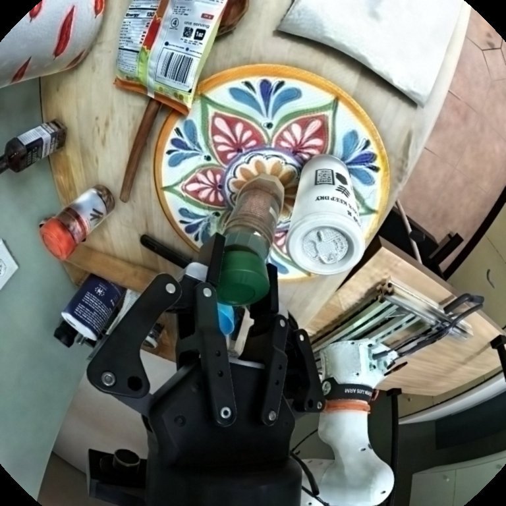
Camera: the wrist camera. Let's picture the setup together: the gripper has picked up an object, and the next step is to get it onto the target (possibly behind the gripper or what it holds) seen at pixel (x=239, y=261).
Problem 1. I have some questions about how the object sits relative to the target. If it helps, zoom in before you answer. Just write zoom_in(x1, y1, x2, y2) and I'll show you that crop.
zoom_in(190, 230, 290, 330)
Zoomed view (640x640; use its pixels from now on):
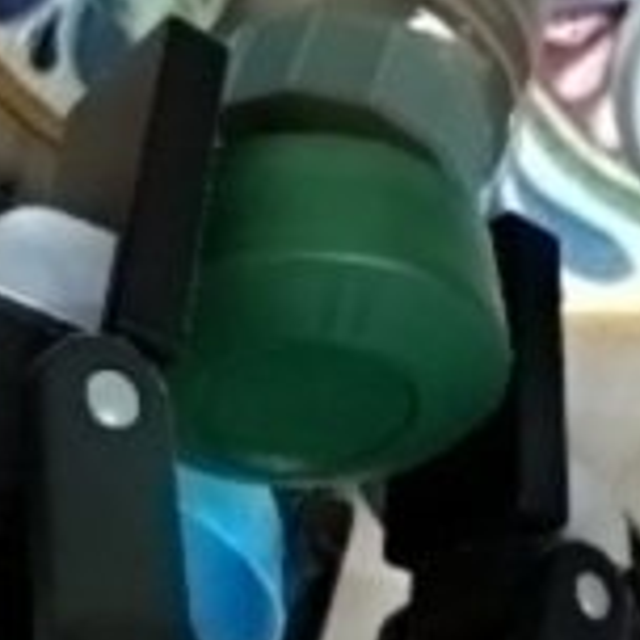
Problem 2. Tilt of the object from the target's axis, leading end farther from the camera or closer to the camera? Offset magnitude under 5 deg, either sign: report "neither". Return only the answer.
neither
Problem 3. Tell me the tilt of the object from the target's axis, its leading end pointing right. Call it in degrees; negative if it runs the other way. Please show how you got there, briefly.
Leading end at (301, 264)
10 mm back along its center line: (303, 342)
If it were straight, that would be at (277, 336)
The difference has a component of 26.1 px right
At about 9.99 px/mm, that's 26.1 / 9.99 = 2.6 mm
Its tail end leans asin(2.6 / 10) = 15° that way, so its leading end points left
So: -15
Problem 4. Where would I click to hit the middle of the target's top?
(318, 203)
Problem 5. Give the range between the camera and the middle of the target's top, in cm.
15.8 cm
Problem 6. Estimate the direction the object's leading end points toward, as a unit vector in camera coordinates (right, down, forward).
[-0.06, -0.72, 0.69]
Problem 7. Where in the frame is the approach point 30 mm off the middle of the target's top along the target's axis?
(245, 418)
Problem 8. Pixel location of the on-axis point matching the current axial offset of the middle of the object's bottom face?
(298, 263)
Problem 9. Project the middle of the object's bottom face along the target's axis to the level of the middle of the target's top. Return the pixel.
(321, 205)
